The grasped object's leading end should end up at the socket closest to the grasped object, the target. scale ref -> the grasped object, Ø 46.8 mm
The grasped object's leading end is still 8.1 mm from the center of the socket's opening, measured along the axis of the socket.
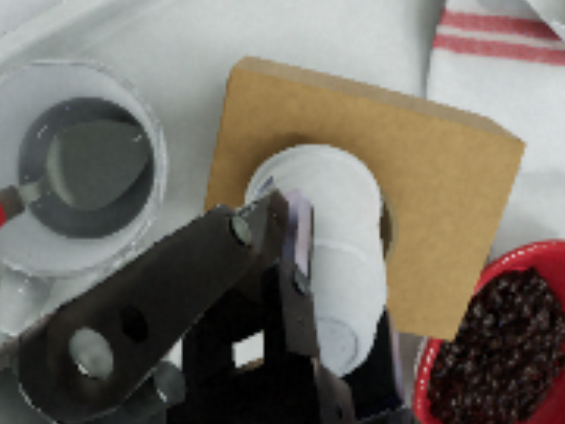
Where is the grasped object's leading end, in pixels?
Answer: [313, 206]
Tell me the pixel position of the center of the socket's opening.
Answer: [325, 234]
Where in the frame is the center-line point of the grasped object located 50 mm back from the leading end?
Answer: [316, 293]
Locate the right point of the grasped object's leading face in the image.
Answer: [380, 202]
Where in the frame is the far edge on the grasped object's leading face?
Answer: [316, 262]
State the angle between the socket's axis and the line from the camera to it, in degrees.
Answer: 22.7 degrees
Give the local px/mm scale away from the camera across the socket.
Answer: 2.5
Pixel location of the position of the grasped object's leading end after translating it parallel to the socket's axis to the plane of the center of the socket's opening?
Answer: [312, 198]
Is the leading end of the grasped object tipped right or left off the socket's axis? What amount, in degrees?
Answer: left, 0.1 degrees
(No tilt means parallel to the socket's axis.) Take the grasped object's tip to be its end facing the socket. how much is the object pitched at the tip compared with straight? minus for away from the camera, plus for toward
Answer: +8.5°
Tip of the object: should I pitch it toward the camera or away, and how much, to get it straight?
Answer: Away, 8.5°
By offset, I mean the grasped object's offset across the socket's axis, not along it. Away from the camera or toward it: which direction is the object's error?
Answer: Toward the camera.
